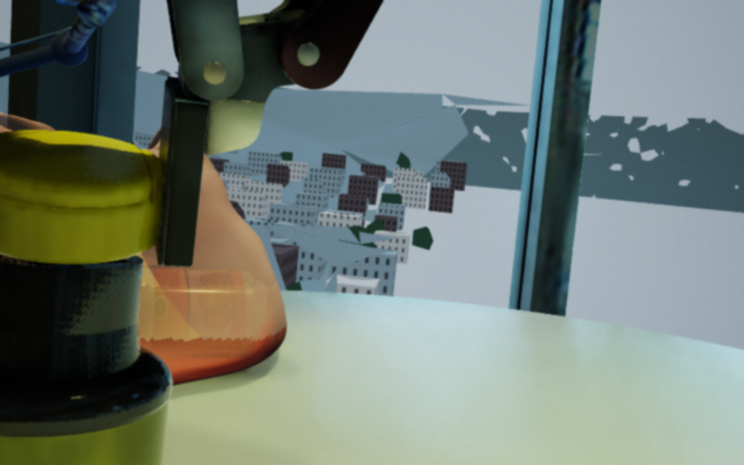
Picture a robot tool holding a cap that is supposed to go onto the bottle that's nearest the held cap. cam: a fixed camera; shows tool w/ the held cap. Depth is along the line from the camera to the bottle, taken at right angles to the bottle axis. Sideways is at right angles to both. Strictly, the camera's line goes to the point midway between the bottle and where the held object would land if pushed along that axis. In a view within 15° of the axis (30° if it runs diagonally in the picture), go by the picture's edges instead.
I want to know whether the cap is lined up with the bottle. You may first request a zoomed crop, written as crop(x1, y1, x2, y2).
crop(0, 90, 240, 330)
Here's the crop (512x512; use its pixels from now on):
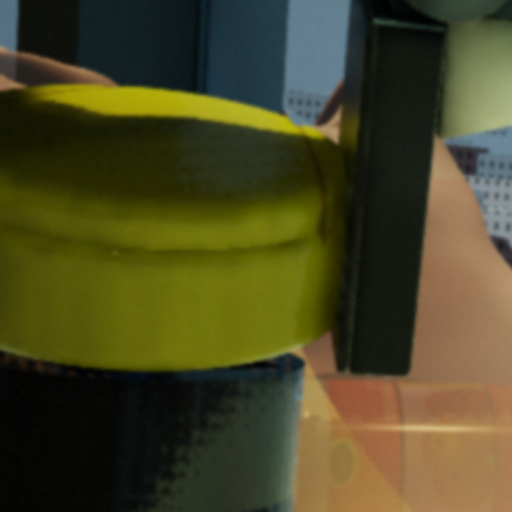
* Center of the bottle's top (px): [138, 352]
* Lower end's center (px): [142, 286]
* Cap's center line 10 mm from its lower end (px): [147, 195]
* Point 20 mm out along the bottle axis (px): [149, 159]
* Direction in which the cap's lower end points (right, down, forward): [-0.21, 0.92, 0.34]
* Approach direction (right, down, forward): [-0.10, 0.99, 0.09]
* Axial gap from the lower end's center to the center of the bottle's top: 6.8 mm
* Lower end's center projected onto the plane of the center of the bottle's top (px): [138, 350]
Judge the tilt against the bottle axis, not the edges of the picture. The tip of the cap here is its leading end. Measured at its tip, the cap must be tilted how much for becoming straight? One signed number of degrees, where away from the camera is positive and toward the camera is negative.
-16.7°
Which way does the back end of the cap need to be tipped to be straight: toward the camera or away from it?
The back end needs to be tipped away from the camera.
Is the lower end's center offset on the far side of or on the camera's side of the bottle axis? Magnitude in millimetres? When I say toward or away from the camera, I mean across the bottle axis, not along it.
0.9 mm to the far side
